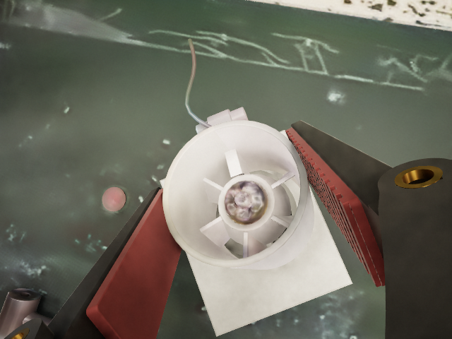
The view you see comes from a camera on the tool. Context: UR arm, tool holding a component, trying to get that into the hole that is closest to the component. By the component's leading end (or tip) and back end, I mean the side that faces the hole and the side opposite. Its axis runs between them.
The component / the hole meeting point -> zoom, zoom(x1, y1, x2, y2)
zoom(160, 90, 390, 320)
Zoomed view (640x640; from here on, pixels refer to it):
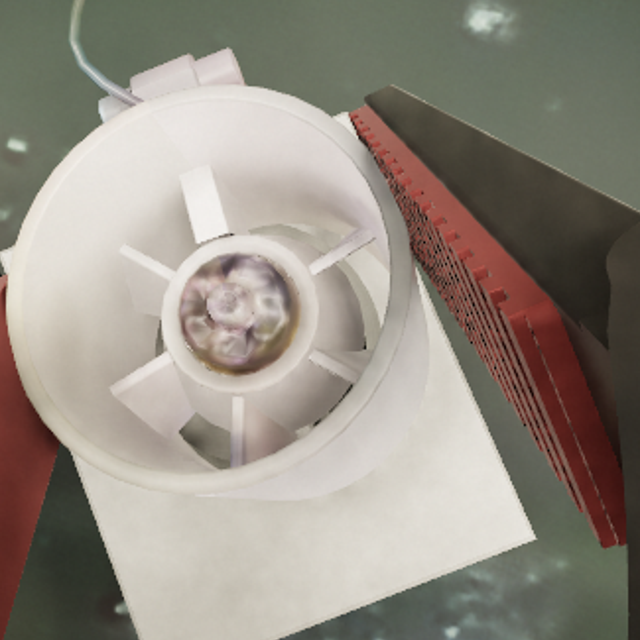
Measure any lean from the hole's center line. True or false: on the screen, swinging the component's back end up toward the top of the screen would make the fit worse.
True
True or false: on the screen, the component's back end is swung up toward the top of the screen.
True
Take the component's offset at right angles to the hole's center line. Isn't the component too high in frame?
Yes
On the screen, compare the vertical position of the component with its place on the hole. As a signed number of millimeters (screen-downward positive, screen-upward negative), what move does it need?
+0.8 mm
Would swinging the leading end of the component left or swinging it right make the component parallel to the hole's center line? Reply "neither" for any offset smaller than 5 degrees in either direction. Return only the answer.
Left
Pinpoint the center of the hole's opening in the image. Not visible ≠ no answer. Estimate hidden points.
[250, 349]
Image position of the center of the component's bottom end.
[279, 348]
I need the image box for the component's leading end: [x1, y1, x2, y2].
[144, 213, 429, 500]
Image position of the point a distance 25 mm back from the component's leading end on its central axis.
[247, 320]
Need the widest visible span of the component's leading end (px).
289
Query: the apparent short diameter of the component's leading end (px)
282
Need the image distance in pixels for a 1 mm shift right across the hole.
4.6
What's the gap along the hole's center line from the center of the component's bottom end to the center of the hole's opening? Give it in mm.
Hard to tell when looking along the axis: probably 18 to 38 mm. A look from the side would help.
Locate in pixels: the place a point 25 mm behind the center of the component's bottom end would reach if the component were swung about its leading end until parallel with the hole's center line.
[285, 353]
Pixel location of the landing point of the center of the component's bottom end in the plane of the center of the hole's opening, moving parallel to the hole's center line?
[276, 346]
